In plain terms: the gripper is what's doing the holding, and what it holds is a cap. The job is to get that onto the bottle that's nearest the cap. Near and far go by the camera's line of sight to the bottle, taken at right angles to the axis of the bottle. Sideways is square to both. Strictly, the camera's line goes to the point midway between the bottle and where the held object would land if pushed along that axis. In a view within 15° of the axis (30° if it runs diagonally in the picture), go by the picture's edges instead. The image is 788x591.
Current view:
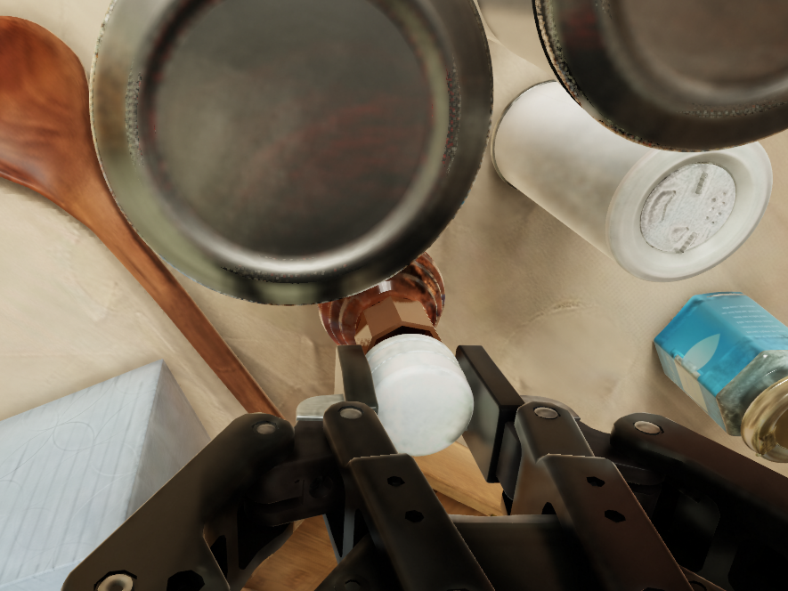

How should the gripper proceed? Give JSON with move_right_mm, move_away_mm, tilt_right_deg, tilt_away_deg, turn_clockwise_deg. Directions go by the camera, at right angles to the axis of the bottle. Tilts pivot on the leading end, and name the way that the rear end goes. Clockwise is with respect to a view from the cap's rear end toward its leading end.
{"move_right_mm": 1.7, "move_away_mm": -4.6, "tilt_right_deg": 0, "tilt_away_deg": 6, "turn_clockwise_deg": 0}

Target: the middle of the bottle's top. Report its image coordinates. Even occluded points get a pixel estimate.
(404, 357)

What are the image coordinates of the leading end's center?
(406, 379)

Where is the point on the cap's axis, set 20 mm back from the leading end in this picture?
(421, 415)

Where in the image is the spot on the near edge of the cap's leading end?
(389, 336)

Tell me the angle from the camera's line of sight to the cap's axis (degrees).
30°

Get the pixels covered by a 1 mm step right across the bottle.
3.5

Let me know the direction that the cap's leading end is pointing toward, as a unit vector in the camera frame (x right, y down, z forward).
[0.00, -0.43, 0.90]

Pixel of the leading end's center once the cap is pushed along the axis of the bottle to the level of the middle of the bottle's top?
(403, 371)
